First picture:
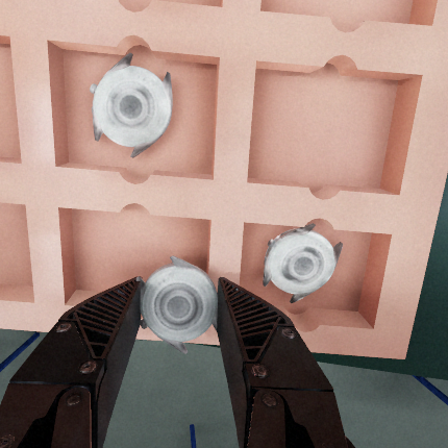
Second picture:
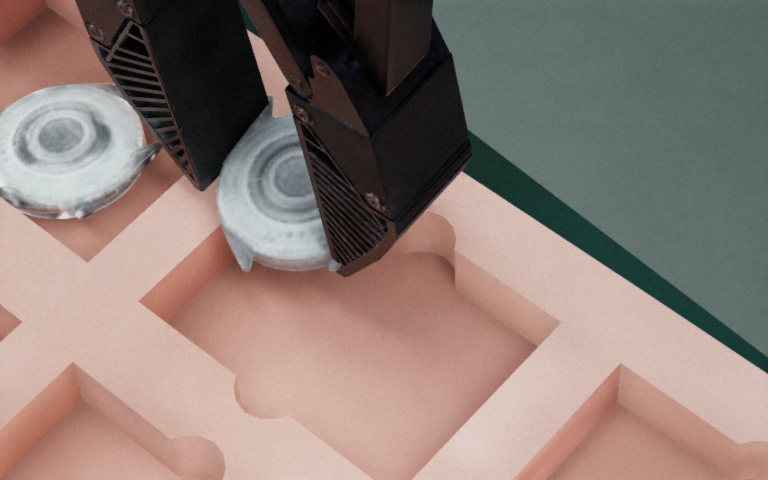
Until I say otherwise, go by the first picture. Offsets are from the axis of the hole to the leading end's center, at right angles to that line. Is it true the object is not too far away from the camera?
No
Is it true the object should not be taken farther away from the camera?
Yes
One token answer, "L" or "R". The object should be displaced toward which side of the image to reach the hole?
L
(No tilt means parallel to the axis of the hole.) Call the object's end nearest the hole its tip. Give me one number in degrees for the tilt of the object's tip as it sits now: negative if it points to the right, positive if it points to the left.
-2.2°
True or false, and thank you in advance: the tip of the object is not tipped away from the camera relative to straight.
False
